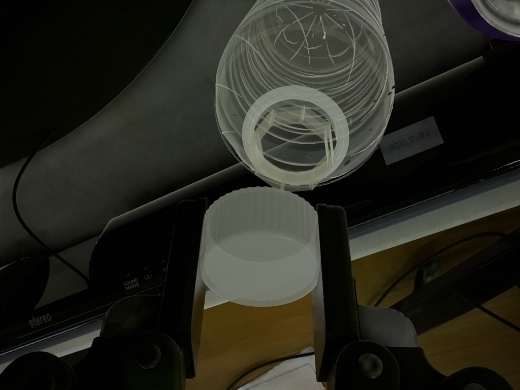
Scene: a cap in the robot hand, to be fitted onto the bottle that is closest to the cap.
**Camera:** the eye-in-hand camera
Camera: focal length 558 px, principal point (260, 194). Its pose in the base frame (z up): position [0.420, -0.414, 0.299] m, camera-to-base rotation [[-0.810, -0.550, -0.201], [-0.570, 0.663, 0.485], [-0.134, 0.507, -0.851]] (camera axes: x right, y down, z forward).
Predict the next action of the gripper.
Swing the cap's tail end 8.7 deg left and 12.6 deg toward the camera, pivoting on its leading end. Shift the cap 3.5 mm right and 7.2 mm toward the camera. Then push it straight on.
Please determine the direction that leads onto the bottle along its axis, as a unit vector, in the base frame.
[0.00, 0.00, -1.00]
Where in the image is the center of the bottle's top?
(290, 156)
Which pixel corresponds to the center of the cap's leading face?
(261, 229)
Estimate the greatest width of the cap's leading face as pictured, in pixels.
119
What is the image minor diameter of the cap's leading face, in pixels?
80
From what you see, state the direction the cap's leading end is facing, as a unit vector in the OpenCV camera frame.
[0.02, -0.70, 0.71]
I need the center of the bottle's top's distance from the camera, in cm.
15.6 cm
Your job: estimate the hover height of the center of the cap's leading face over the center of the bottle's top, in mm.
26.9
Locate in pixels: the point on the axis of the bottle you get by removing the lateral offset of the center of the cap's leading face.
(280, 207)
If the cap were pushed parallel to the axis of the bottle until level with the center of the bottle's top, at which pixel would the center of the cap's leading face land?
(273, 176)
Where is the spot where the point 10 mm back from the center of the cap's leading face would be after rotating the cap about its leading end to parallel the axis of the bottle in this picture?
(255, 253)
